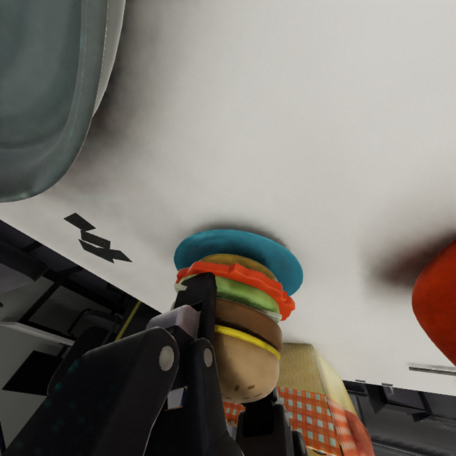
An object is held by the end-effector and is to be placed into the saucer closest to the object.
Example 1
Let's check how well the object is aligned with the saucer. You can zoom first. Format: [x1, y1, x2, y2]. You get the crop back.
[110, 190, 360, 440]
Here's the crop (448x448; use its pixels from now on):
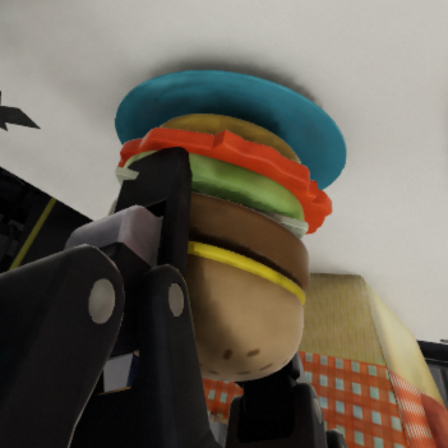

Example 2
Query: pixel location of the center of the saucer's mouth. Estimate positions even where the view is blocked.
[225, 154]

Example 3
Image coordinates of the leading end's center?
[225, 155]

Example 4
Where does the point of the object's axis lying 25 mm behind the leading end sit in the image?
[212, 216]

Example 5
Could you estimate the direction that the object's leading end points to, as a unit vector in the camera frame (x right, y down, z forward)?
[0.21, -0.70, 0.69]

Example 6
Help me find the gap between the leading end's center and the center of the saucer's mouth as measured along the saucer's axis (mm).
3.3

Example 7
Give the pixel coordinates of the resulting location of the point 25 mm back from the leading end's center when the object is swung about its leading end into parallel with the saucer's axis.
[214, 217]

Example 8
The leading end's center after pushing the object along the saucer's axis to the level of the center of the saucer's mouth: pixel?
[226, 148]

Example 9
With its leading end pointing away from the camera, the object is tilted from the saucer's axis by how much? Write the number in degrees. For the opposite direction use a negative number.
-1

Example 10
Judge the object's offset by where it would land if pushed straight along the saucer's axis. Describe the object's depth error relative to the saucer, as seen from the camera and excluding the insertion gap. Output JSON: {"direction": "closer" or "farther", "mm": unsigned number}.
{"direction": "closer", "mm": 5.2}

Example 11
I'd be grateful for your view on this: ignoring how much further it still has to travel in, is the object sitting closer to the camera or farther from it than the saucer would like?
closer

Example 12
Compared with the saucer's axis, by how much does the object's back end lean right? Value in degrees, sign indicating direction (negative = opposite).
-2

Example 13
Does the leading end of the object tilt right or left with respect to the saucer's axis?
Right

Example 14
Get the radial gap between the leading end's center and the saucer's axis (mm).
5.2
